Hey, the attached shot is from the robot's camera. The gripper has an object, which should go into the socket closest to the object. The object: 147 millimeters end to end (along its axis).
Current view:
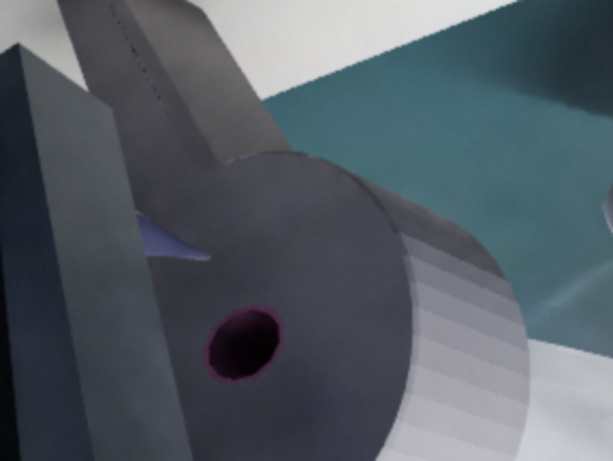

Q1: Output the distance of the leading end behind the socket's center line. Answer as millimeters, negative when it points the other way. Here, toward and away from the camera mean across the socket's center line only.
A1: -1.5
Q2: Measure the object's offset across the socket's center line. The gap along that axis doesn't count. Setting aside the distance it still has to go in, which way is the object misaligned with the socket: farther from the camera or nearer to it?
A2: Nearer
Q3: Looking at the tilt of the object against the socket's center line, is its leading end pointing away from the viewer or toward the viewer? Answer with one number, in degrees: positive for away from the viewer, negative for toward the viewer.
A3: 10
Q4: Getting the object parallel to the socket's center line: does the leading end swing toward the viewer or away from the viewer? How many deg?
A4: 10 degrees toward
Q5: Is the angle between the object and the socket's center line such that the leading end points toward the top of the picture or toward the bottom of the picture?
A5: up
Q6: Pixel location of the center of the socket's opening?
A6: (243, 344)
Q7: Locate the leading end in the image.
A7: (208, 257)
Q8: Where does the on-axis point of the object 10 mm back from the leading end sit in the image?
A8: (160, 244)
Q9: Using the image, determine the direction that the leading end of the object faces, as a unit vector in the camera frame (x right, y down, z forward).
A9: [0.54, 0.28, 0.79]
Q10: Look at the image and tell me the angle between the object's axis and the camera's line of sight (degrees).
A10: 32
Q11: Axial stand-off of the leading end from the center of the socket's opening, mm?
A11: 12.2 mm
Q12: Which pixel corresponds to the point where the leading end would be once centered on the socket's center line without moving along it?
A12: (176, 322)
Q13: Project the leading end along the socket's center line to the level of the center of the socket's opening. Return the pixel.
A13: (274, 282)
